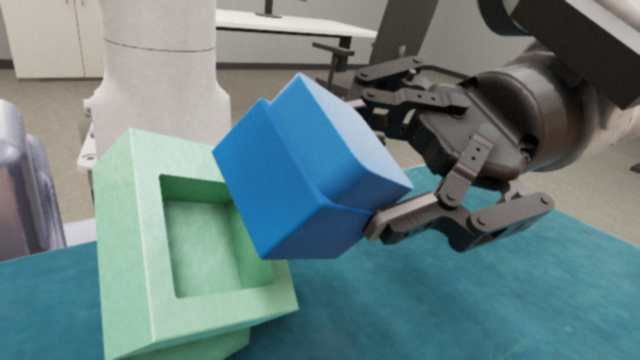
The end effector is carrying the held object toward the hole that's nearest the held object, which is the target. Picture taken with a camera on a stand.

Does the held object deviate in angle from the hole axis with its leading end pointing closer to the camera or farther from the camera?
Closer
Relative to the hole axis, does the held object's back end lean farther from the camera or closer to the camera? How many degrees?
12° farther
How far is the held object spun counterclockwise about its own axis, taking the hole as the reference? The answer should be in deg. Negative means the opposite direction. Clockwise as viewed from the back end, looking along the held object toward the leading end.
0
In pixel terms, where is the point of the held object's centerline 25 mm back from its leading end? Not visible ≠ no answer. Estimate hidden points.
(309, 178)
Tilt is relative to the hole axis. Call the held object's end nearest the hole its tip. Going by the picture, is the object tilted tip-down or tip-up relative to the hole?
tip-down
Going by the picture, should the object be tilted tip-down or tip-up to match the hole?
tip-up
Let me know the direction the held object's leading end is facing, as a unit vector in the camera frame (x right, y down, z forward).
[-0.70, 0.63, 0.34]
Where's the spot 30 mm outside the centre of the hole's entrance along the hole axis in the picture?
(254, 212)
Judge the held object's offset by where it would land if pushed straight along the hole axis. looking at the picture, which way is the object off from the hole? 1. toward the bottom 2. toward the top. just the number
1
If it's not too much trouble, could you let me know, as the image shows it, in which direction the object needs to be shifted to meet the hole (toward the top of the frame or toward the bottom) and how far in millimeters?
Toward the top of the frame, 3.9 mm
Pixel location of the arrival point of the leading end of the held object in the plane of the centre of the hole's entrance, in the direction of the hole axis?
(232, 233)
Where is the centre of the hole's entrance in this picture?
(221, 232)
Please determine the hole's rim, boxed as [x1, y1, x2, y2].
[158, 173, 276, 299]
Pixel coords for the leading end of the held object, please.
(277, 207)
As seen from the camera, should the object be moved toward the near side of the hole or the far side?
near
